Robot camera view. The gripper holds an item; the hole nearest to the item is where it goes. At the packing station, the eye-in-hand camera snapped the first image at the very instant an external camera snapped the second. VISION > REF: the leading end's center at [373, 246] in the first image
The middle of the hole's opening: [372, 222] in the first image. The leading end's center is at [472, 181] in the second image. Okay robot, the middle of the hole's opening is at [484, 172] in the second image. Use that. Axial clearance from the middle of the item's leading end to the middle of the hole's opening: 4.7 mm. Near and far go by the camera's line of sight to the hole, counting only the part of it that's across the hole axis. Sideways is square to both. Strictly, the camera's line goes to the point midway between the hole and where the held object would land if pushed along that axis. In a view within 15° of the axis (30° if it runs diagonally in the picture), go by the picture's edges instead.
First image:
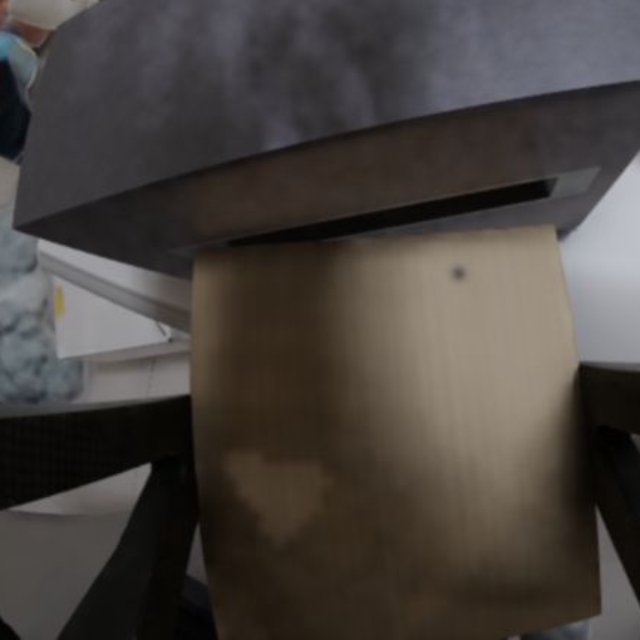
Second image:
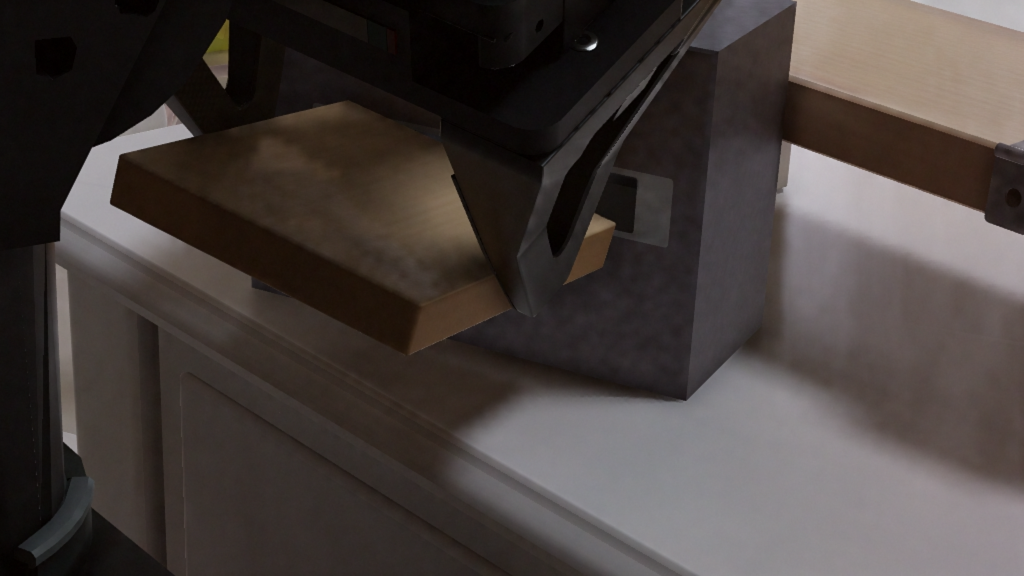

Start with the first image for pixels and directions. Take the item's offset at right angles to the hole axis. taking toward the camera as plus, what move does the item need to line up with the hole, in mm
+1 mm
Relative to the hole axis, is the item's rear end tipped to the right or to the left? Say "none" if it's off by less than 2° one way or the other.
left
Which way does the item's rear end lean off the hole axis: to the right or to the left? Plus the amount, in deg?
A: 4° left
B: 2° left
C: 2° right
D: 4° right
A
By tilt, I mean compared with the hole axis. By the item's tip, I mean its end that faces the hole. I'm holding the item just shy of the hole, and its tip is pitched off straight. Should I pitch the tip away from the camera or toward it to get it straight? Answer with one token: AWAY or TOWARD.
TOWARD
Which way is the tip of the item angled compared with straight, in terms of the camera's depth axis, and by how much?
Away from the camera, 6°
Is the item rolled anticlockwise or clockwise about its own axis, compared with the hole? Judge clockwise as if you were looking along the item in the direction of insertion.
clockwise
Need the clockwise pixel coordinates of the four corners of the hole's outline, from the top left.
[198, 246], [559, 176], [549, 197], [229, 257]
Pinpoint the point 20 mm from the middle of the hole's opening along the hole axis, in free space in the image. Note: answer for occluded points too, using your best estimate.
[385, 321]
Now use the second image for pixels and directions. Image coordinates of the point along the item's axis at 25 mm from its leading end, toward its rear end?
[412, 201]
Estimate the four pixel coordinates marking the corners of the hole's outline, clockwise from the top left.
[343, 114], [637, 178], [633, 234], [342, 167]
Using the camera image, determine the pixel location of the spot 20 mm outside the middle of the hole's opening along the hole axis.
[441, 199]
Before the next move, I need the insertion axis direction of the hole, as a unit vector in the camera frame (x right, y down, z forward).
[0.45, -0.33, 0.83]
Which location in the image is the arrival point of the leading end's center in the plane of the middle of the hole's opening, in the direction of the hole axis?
[482, 175]
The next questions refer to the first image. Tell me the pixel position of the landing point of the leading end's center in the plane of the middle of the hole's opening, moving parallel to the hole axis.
[370, 223]
